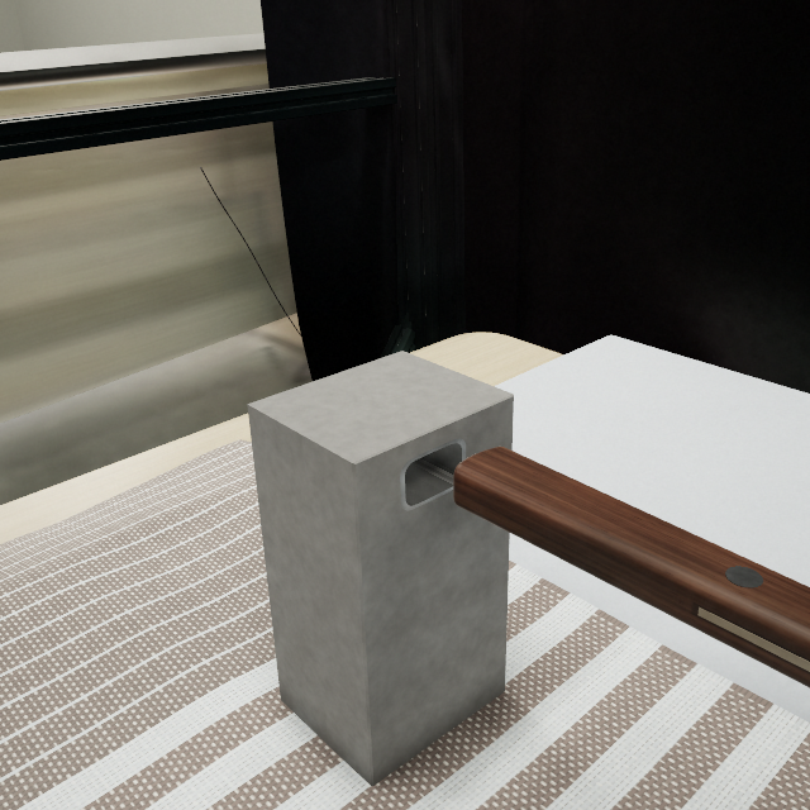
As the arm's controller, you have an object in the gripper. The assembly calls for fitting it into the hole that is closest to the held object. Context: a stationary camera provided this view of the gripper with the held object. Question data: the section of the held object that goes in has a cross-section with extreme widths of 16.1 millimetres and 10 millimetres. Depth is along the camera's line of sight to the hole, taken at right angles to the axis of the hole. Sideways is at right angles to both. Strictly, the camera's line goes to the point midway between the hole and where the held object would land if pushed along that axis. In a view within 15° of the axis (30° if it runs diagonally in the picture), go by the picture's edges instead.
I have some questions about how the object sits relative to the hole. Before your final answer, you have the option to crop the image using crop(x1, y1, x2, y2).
crop(270, 300, 690, 720)
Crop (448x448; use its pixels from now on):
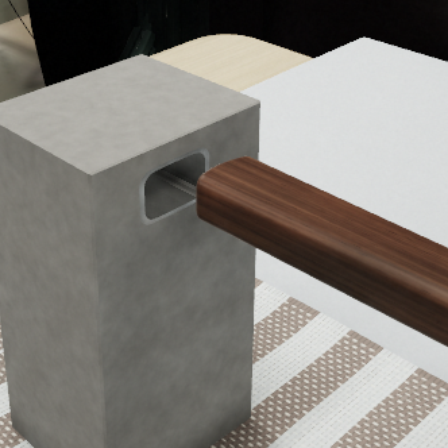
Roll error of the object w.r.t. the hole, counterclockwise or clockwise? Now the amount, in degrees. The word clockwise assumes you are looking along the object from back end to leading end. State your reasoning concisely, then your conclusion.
Across its leading end, its midline runs from (216, 205) to (217, 161)
Matched to the hole, that would run from (217, 204) to (217, 161)
So it's rolled about 1° clockwise
=> Clockwise, 1°
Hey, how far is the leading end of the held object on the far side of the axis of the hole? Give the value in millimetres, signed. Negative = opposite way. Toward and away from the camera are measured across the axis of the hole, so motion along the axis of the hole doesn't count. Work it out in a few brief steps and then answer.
Leading end at (217, 183), hole at (175, 185)
Gap along the axis ≈ 11.8 mm
Pushed straight in, it lands at (176, 163)
Its miss has a component of 8.8 px closer to the camera
Scale that way ≈ 3.06 px/mm
Offset = 8.8 / 3.06 = 2.9 mm
=> -2.9
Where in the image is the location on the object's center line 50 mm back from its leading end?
(437, 291)
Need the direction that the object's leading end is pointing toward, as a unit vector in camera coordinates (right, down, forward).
[-0.66, -0.30, 0.69]
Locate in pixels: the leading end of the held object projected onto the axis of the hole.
(215, 206)
